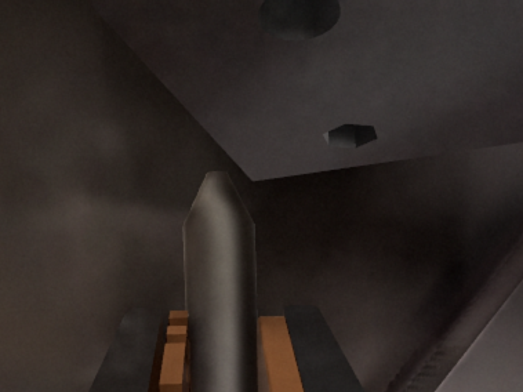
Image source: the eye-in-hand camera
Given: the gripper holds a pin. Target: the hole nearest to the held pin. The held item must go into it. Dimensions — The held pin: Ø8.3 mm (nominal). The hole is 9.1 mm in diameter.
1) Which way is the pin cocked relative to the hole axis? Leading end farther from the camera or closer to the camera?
closer
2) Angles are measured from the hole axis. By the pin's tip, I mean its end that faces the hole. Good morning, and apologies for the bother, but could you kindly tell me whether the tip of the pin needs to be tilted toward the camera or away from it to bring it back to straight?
Away
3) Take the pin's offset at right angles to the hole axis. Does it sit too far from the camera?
Yes.
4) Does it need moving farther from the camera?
No.
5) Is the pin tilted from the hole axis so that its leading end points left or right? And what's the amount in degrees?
left, 1 degree
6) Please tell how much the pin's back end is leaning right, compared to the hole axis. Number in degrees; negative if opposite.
1
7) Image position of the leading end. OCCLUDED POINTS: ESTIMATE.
(217,173)
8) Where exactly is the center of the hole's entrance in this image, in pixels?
(298,15)
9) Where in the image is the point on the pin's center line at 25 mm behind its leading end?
(224,386)
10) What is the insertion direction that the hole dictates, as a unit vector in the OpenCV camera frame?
[0.00, -0.99, 0.14]
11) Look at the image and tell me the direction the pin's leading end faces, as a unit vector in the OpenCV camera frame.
[-0.03, -1.00, -0.03]
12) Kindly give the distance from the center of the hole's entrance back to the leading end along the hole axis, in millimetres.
15.8 mm
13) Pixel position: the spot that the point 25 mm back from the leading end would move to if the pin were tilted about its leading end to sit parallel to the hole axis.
(216,388)
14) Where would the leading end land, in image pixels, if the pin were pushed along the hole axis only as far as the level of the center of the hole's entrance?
(217,47)
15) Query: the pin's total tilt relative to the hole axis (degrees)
10 degrees
